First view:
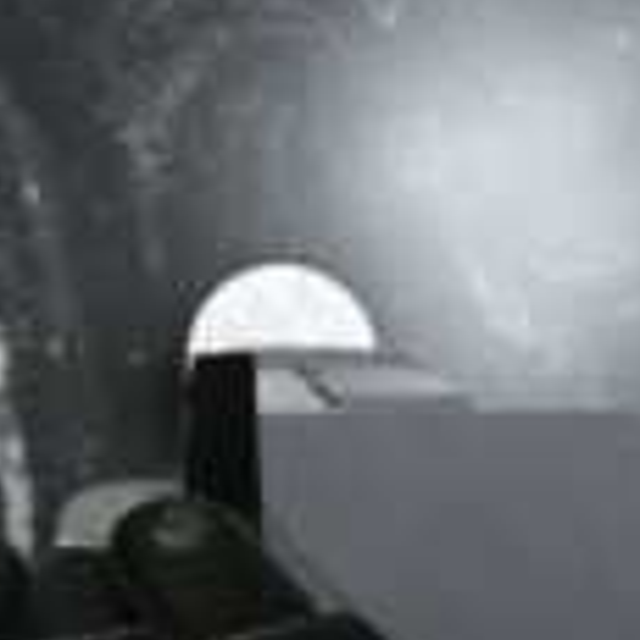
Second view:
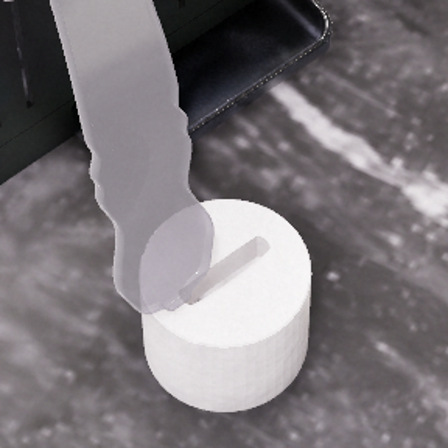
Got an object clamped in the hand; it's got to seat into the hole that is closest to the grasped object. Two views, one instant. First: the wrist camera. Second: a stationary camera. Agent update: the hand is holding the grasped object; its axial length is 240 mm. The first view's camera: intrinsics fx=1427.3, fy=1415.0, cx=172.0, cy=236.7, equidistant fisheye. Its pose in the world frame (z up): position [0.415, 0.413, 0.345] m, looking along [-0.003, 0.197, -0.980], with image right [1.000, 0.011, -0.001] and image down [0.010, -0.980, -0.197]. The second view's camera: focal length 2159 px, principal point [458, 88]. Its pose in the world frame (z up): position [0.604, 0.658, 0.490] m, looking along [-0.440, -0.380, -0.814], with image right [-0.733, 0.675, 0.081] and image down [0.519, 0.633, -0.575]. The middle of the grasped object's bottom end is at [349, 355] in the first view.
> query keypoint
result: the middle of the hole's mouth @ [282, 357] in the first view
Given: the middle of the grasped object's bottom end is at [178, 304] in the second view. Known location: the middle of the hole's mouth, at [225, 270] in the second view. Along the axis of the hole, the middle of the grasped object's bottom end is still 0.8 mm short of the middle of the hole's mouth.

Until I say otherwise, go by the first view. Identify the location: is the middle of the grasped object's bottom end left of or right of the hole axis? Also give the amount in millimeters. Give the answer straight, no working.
right, 15 mm
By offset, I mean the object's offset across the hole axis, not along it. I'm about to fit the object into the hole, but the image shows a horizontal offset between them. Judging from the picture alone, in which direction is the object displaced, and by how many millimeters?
Right, 15 mm.
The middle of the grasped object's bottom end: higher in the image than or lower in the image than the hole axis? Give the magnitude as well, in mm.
0 mm
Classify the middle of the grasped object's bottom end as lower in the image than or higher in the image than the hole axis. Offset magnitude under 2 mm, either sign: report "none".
none
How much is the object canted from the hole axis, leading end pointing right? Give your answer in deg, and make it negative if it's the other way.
1
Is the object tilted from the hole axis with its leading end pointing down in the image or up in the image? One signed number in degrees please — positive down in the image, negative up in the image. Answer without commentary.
-12
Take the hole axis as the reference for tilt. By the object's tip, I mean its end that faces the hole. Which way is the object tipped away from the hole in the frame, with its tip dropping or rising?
rising
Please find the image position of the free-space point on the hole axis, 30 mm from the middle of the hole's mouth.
[293, 340]
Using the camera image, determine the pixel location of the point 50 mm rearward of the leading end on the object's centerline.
[379, 382]
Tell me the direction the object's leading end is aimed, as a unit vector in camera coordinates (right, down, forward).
[0.01, -0.02, 1.00]
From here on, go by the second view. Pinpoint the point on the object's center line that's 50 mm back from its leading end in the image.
[144, 162]
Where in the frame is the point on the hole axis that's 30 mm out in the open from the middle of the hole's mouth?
[224, 204]
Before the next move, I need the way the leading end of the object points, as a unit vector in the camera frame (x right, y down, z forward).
[0.06, 0.70, 0.71]
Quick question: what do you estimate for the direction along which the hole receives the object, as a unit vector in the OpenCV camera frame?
[-0.08, 0.58, 0.81]
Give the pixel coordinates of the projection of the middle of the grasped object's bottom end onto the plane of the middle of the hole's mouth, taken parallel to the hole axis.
[178, 306]
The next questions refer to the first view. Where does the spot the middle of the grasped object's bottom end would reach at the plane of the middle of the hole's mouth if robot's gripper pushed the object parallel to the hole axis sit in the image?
[349, 355]
